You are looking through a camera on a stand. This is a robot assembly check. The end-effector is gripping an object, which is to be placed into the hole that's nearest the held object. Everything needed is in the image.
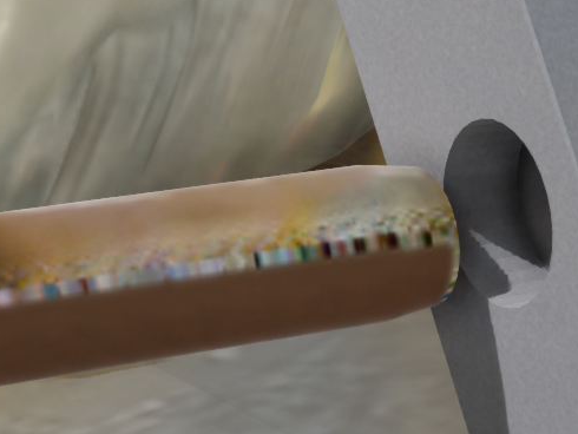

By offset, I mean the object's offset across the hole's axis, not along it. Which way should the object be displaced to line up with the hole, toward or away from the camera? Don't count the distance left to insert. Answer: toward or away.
toward
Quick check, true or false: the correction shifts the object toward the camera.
True
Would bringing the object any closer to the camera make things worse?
No
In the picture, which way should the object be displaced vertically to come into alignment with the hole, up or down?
Up
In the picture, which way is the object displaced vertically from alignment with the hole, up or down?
Down
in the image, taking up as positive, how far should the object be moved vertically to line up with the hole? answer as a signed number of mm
+1.6 mm
